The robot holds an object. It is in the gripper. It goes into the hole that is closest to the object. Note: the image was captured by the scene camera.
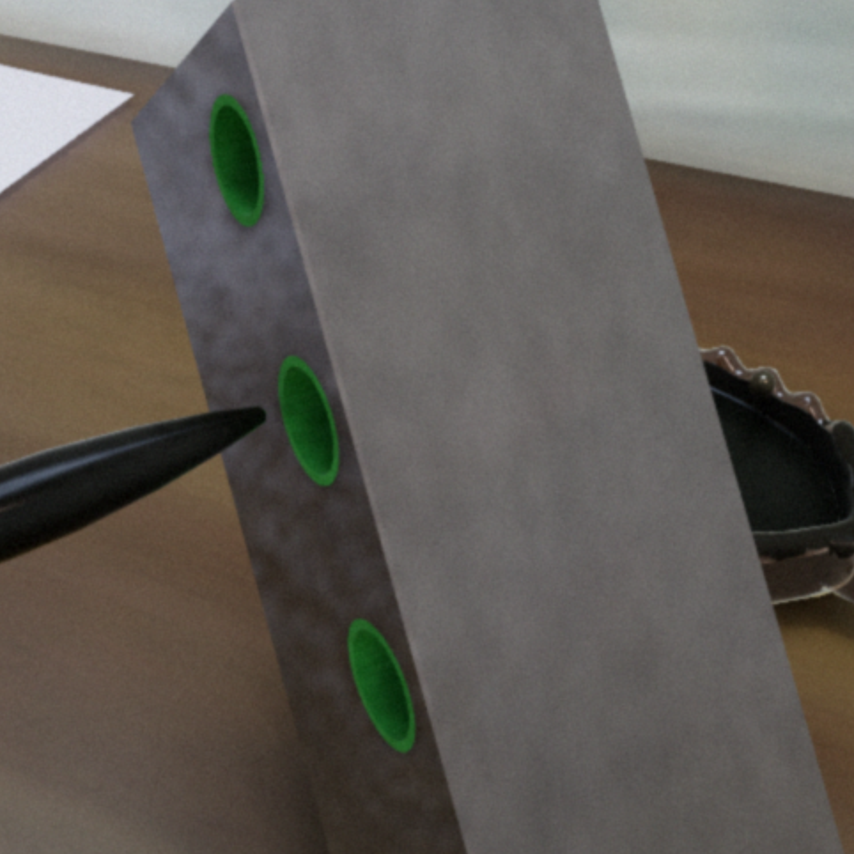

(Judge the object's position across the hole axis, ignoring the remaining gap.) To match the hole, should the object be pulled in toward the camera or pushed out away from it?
Pulled in
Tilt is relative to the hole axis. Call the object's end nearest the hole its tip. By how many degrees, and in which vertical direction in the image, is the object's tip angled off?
5° up
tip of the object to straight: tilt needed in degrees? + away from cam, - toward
+3°
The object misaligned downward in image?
No
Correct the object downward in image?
Yes
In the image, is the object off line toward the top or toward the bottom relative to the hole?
Toward the top
